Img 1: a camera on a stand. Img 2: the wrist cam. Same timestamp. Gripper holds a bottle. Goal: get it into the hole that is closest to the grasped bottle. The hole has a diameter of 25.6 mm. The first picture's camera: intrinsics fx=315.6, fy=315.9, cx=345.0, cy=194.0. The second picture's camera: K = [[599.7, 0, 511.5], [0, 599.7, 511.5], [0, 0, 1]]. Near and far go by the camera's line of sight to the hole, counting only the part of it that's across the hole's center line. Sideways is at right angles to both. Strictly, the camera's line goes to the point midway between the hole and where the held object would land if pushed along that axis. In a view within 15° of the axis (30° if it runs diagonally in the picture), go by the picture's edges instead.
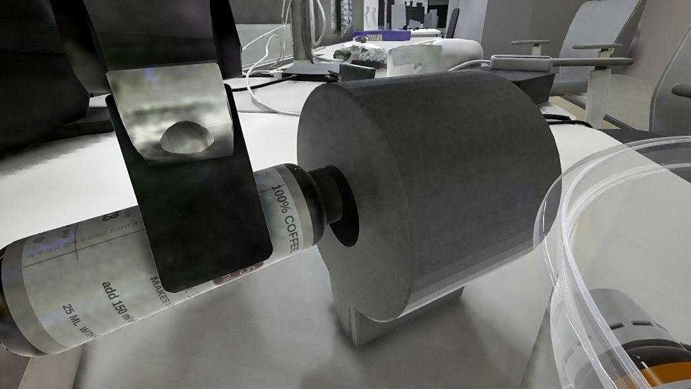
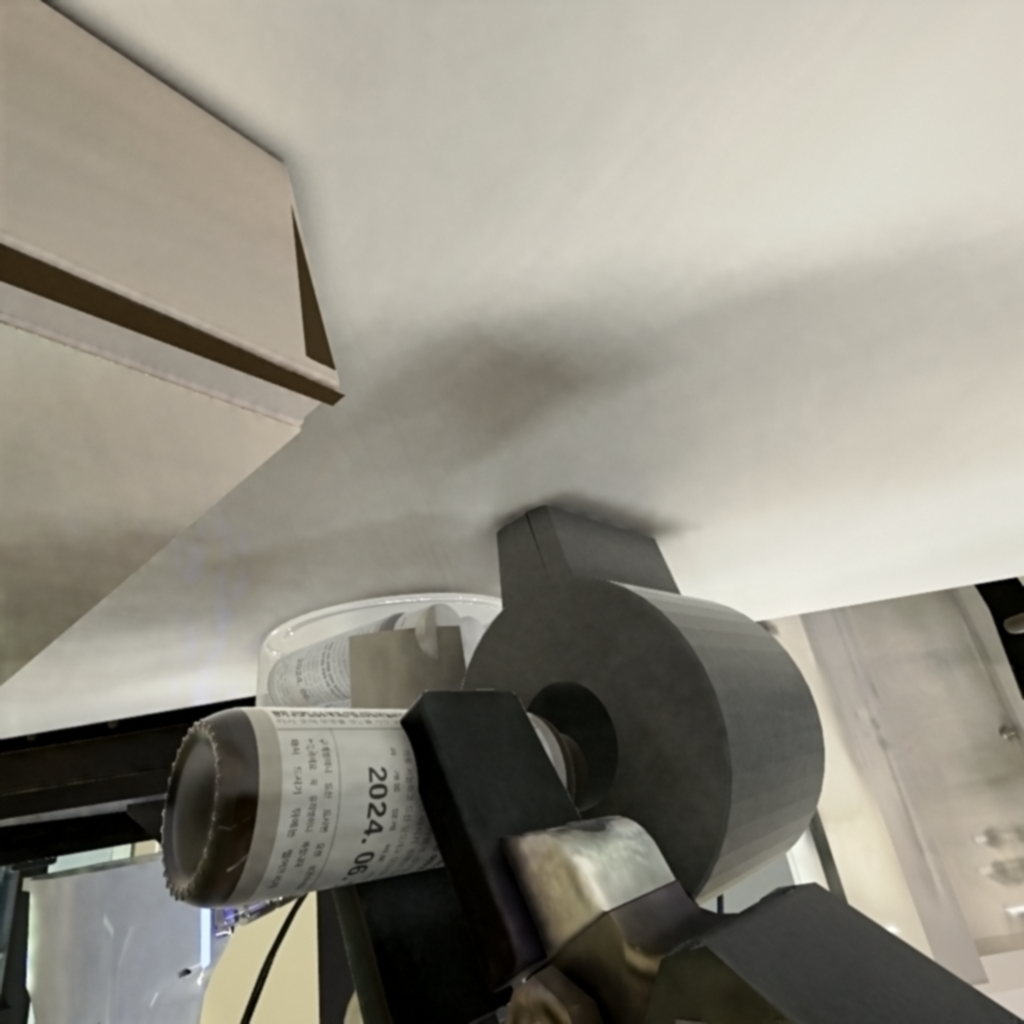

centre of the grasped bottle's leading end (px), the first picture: [328, 194]
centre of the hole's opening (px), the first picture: [337, 206]
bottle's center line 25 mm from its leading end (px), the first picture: [243, 224]
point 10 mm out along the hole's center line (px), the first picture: [307, 215]
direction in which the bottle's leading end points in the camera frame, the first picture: [0.85, -0.31, 0.42]
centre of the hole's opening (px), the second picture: [566, 744]
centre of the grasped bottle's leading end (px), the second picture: [557, 774]
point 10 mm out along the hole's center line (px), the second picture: [535, 748]
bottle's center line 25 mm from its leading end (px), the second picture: [462, 782]
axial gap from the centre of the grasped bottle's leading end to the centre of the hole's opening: 3 mm
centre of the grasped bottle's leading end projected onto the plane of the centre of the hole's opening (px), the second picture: [567, 772]
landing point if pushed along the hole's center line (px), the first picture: [338, 191]

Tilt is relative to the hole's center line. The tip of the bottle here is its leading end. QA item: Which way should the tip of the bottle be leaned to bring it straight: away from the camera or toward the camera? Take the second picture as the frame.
The tip should be leaned 3° away from the camera.

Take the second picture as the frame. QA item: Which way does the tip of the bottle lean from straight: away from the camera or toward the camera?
The tip leans 3° toward the camera.

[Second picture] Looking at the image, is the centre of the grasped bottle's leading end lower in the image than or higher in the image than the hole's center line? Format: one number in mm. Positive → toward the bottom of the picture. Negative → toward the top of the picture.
+5

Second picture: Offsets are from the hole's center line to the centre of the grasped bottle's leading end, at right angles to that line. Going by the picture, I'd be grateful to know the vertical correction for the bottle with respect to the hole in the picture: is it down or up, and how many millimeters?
Up, 5 mm

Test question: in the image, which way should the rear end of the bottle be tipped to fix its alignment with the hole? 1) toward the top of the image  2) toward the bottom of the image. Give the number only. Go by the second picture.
2

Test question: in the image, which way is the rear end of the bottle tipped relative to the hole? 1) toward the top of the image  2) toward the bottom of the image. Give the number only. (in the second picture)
1
